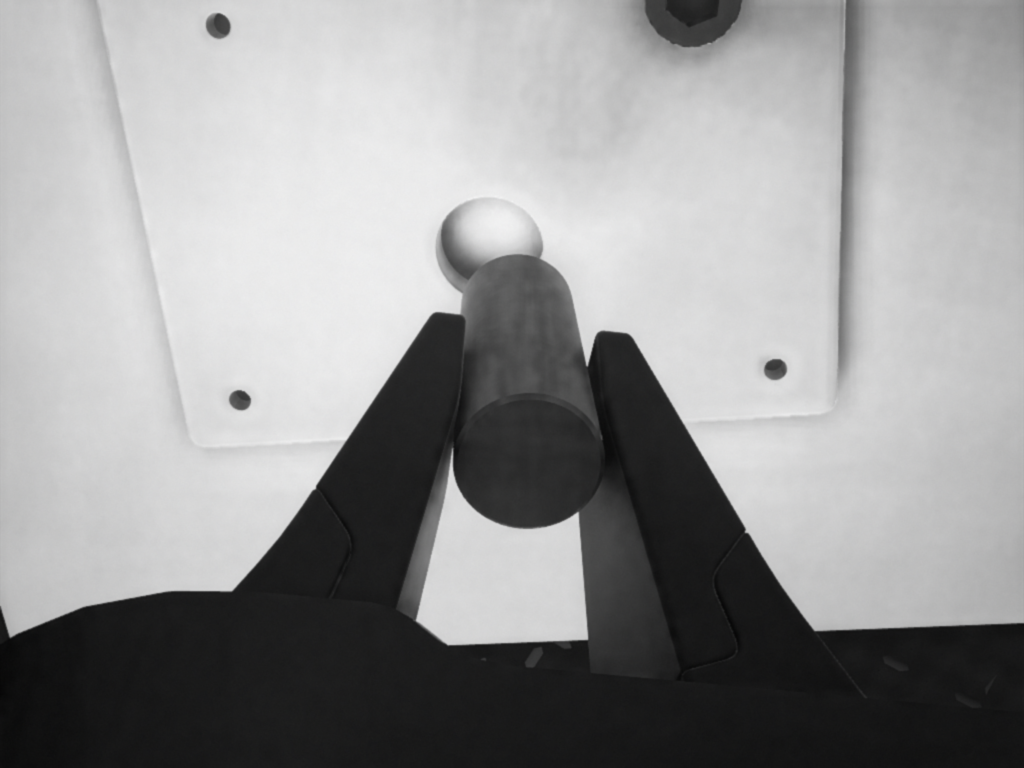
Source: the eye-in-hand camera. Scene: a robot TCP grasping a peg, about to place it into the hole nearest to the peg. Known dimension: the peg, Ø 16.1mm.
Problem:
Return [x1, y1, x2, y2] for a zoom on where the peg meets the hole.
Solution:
[310, 90, 760, 540]
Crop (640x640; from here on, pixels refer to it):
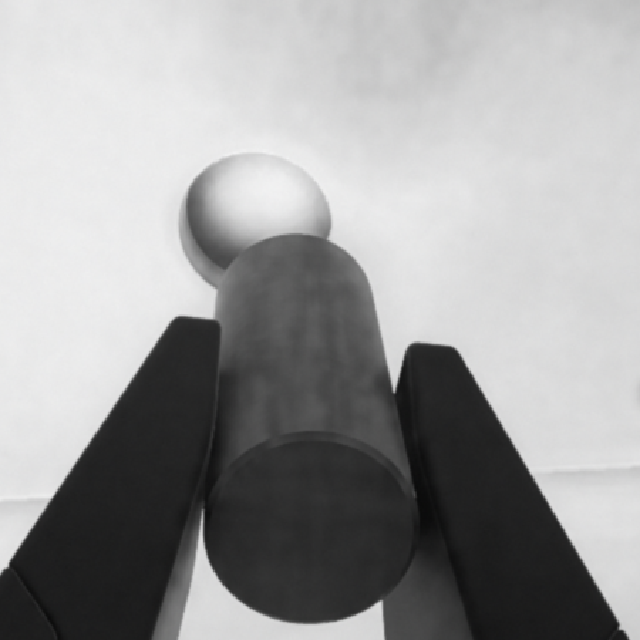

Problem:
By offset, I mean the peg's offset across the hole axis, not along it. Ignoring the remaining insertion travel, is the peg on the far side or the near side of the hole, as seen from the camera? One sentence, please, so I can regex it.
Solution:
It is on the far side.

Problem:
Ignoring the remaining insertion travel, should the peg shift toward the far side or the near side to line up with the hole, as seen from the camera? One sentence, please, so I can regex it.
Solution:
It should shift toward the near side.

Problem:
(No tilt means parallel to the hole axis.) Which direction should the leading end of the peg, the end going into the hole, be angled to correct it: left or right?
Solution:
right

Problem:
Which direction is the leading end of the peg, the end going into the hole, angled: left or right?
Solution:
left

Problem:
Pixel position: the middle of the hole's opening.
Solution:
(255, 226)

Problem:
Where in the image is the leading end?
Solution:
(294, 308)

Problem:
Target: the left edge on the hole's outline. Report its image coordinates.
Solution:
(179, 210)

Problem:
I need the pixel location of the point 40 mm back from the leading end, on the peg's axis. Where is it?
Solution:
(307, 479)

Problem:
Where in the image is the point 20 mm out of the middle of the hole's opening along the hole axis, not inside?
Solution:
(240, 282)

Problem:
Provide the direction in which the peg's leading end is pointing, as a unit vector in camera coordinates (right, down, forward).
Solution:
[-0.02, -0.40, 0.92]

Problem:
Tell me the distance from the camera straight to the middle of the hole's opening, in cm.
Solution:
18.9 cm

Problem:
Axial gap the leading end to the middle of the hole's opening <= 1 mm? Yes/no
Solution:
no

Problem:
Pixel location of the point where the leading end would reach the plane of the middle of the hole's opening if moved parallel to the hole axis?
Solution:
(304, 246)
